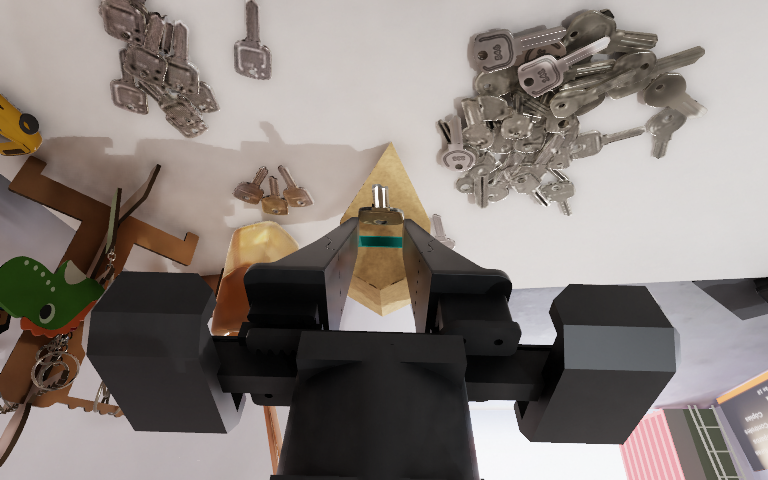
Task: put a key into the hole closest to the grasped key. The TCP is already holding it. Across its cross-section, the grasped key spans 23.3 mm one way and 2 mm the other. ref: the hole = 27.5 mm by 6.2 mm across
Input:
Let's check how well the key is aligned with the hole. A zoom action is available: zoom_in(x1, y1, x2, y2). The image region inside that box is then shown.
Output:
zoom_in(300, 110, 470, 280)
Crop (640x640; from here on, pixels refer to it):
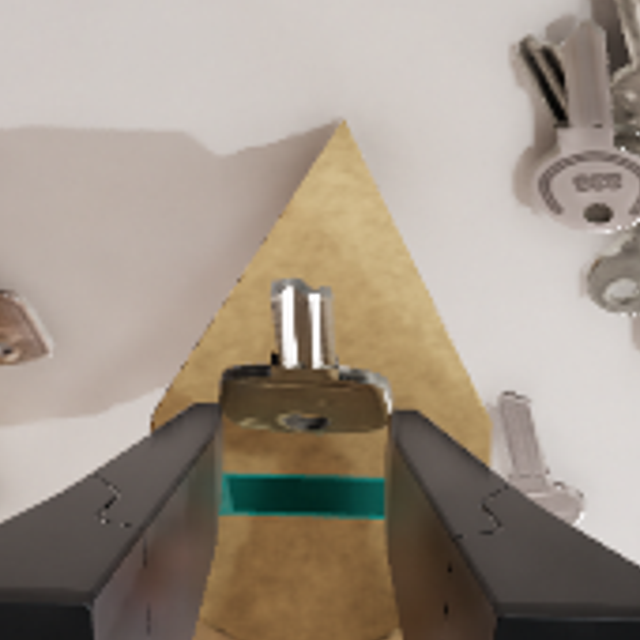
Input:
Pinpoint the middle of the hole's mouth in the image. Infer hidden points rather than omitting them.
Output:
(314, 496)
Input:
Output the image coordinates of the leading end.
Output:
(307, 428)
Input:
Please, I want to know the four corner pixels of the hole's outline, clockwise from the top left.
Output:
(225, 476), (406, 481), (405, 516), (221, 510)
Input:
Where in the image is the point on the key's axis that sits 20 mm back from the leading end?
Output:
(303, 375)
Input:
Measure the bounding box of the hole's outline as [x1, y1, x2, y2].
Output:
[221, 476, 406, 516]
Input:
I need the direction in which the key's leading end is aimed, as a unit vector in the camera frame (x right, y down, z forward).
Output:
[0.02, 0.31, 0.95]
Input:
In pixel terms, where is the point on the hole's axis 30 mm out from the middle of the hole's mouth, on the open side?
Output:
(304, 371)
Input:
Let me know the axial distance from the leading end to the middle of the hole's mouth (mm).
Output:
19.9
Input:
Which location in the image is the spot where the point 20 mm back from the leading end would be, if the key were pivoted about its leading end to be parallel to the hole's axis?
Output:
(300, 337)
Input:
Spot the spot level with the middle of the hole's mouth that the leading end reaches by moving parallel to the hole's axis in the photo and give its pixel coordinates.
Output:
(314, 507)
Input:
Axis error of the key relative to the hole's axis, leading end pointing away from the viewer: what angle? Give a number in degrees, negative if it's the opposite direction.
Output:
16
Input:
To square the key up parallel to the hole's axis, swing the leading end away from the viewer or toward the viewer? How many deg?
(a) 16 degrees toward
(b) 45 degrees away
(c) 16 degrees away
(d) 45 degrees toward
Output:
a
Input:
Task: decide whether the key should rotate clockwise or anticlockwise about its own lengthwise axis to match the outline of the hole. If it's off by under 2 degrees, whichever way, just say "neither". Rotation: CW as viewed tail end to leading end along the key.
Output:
neither
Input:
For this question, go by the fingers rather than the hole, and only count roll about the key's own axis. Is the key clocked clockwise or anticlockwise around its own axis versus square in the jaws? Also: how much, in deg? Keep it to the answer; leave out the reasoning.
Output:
2 degrees clockwise
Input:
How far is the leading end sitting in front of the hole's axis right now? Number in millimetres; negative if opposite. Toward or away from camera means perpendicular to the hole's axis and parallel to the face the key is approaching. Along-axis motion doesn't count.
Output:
2.1
